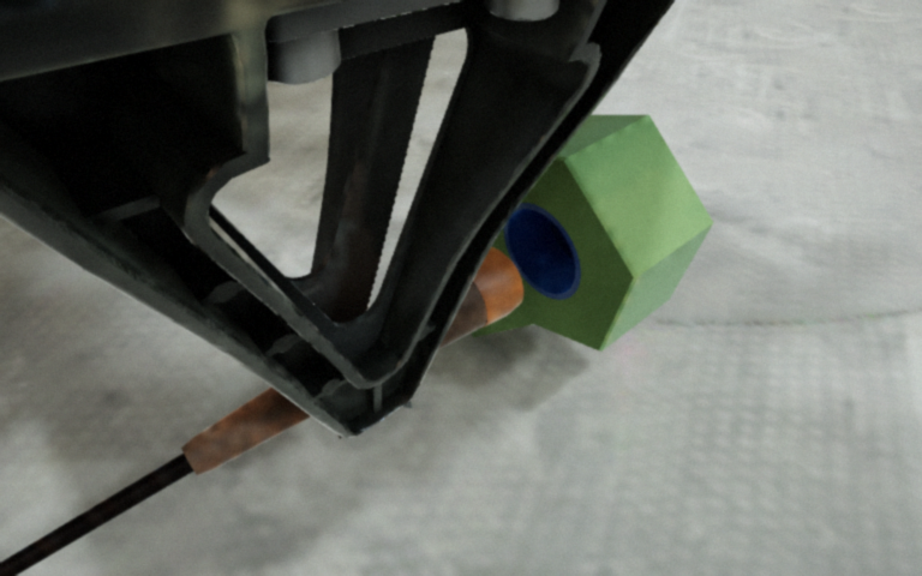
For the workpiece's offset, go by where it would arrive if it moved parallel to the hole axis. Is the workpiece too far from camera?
Yes
